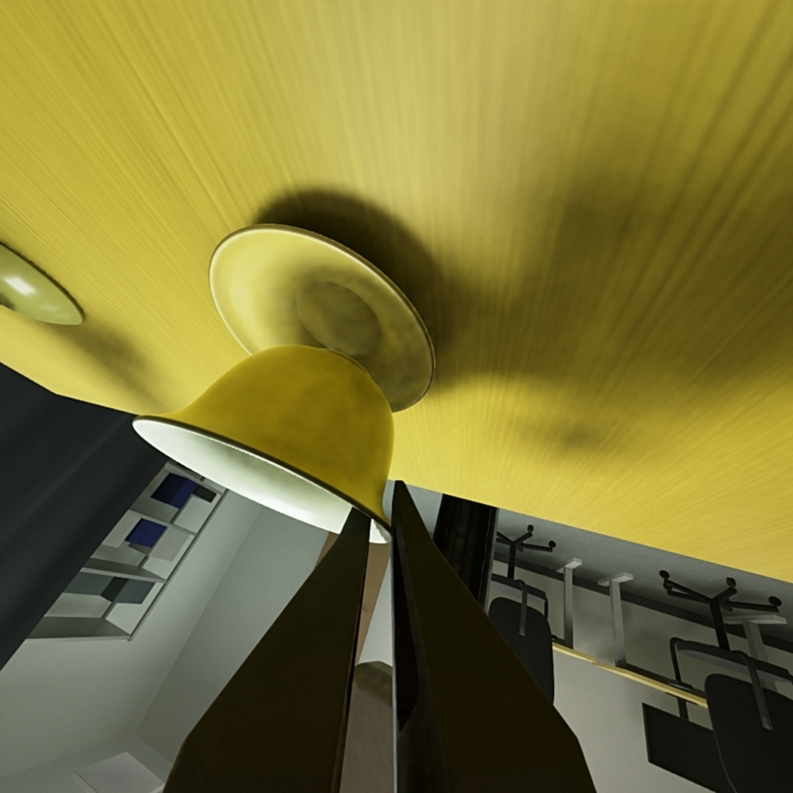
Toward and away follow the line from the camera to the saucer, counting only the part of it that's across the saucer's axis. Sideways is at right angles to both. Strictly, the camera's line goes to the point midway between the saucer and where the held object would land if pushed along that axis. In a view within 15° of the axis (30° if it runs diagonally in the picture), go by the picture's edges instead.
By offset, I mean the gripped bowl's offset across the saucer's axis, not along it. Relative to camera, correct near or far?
Near
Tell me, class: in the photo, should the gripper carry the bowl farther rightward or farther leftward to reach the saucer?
It should carry it farther leftward.
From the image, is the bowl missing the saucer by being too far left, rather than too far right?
No
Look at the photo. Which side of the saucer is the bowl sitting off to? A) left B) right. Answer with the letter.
B
